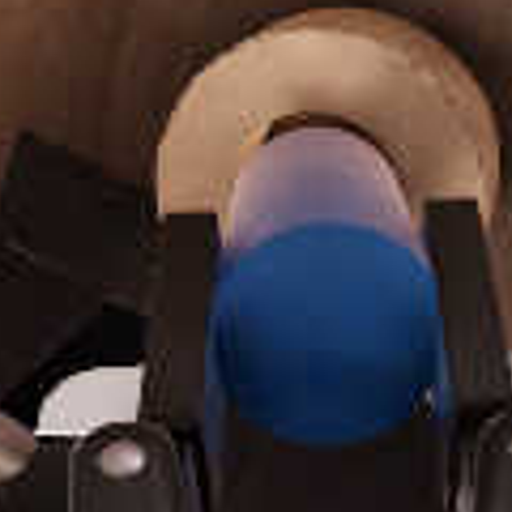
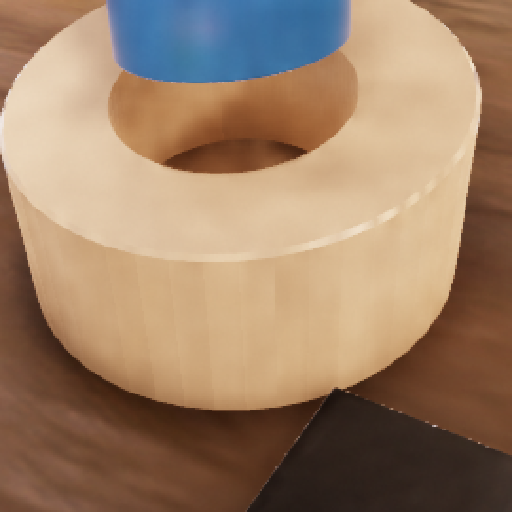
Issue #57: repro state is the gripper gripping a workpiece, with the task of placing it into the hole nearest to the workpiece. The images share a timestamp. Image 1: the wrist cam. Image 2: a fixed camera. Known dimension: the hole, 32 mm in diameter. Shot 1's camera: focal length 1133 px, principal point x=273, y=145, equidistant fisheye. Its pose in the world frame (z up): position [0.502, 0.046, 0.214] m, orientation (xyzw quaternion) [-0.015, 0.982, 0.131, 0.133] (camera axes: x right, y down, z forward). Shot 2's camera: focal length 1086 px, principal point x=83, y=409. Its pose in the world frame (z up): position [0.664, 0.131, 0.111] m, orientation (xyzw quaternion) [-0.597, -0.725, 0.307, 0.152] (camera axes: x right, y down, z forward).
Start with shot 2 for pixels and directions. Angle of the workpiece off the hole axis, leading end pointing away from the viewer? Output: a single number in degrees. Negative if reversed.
-15
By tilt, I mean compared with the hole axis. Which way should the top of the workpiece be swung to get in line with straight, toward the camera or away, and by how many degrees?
Toward the camera, 15°
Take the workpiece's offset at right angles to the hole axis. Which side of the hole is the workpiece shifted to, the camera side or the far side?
The far side, 2 mm.
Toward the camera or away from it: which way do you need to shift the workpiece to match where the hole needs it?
Toward
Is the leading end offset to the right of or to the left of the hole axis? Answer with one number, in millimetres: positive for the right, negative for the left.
0
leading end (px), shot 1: x=316, y=210
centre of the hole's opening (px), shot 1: x=315, y=199
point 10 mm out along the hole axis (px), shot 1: x=302, y=217
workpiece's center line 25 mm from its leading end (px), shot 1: x=320, y=254
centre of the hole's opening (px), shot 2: x=230, y=93
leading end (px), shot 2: x=229, y=41
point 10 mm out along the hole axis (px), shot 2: x=227, y=23
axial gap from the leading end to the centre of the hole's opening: 6 mm
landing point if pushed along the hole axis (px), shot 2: x=232, y=85
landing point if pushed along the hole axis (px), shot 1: x=324, y=199
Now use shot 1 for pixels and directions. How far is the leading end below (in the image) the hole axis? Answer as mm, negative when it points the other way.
0
